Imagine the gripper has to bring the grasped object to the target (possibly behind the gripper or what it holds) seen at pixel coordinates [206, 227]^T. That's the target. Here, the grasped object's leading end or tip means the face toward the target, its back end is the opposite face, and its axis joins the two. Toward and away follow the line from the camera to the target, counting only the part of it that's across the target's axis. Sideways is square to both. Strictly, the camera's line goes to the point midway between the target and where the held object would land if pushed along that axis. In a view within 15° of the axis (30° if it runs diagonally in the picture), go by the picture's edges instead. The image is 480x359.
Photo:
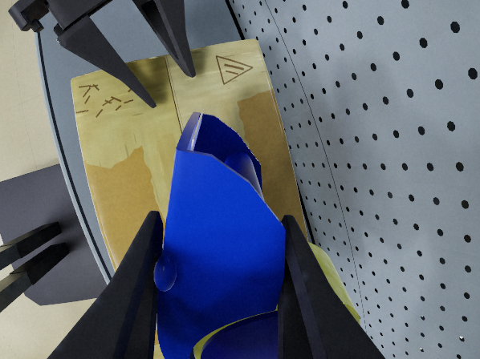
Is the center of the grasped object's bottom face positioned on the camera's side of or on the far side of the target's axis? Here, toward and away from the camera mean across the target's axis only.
far side

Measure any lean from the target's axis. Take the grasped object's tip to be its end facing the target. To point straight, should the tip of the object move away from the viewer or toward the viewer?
away

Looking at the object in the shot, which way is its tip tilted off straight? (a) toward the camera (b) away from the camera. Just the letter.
a

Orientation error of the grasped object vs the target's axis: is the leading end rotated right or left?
right

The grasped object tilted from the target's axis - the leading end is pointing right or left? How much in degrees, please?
15° right
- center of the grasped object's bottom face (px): (213, 246)
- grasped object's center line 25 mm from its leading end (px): (212, 275)
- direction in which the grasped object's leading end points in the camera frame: [0.00, -0.24, 0.97]

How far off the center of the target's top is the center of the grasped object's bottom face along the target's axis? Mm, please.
Hard to tell from this far: about 33 to 54 mm. A closer look would help.
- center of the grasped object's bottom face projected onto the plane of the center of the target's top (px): (206, 230)
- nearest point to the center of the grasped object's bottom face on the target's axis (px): (212, 243)
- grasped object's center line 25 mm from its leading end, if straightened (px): (219, 261)
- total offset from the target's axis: 1.8 mm
